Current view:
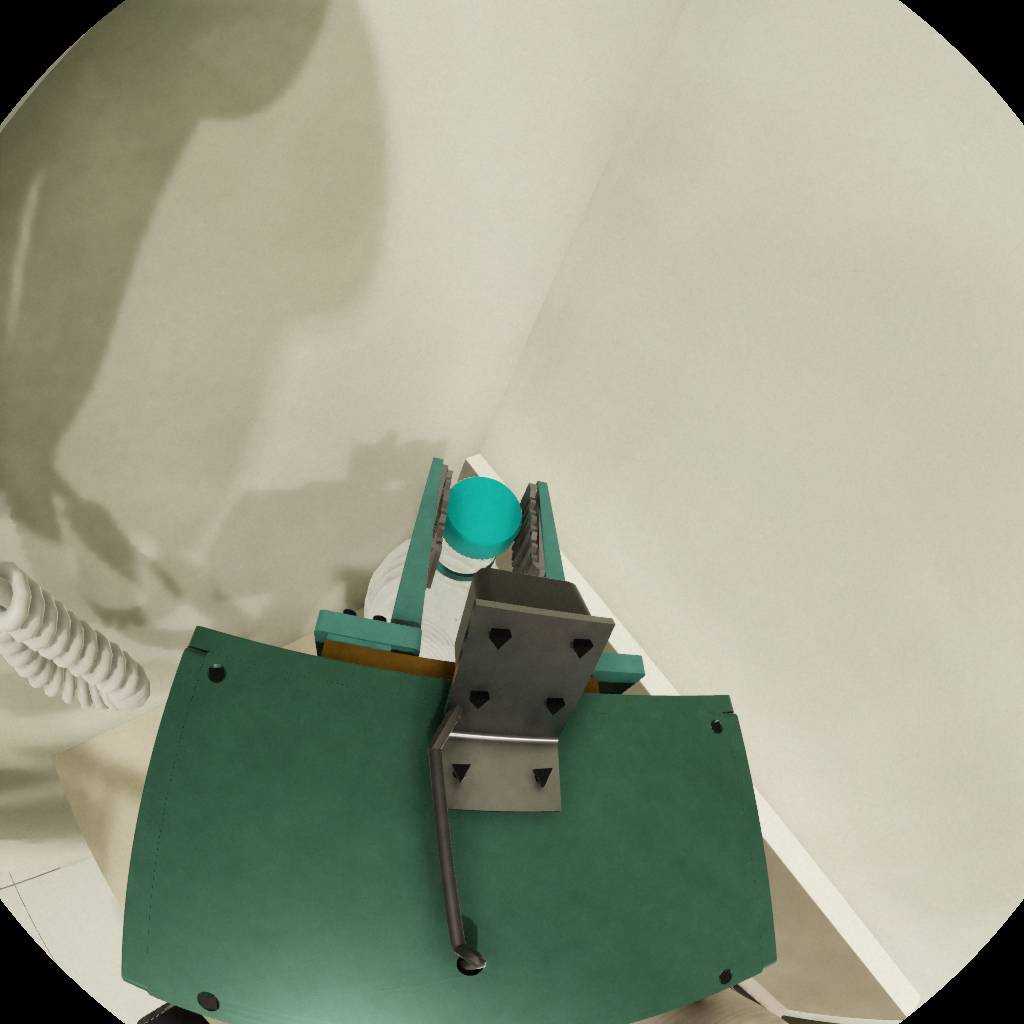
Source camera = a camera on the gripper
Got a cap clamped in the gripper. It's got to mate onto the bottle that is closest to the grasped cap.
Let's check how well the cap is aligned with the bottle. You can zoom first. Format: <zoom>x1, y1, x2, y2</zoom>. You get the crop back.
<zoom>400, 460, 550, 610</zoom>
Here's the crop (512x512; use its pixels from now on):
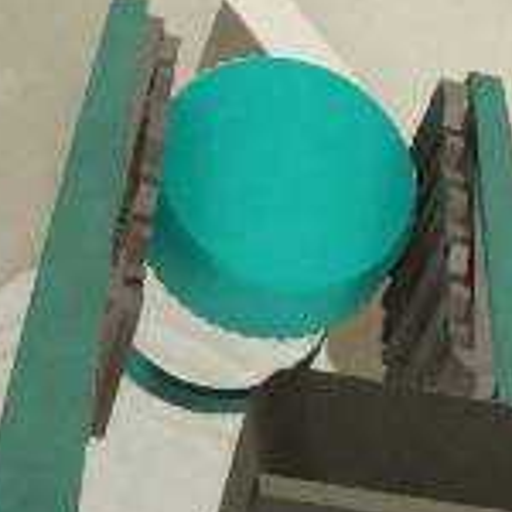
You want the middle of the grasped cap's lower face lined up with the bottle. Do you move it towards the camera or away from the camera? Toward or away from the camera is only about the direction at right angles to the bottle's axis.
towards
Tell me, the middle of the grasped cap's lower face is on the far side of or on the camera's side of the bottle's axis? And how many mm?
far side, 3 mm
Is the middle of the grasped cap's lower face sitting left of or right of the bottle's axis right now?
right
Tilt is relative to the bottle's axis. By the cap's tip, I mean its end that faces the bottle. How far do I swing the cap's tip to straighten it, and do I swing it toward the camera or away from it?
8°, toward the camera
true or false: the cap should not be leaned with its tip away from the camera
true
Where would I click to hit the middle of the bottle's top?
[237, 242]
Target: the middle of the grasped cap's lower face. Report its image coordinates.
[264, 216]
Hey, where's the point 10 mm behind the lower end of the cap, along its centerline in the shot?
[285, 175]
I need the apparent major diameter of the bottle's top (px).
235 px
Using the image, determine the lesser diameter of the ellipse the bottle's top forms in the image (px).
186 px
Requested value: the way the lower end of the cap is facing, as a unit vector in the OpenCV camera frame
[-0.29, 0.48, 0.83]
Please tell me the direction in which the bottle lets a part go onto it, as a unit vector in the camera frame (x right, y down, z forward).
[-0.32, 0.58, 0.74]
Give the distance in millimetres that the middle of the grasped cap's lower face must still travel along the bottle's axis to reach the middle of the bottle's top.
4 mm
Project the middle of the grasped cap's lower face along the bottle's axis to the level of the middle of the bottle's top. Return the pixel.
[257, 232]
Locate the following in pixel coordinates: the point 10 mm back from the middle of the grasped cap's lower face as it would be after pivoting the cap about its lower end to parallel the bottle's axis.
[288, 166]
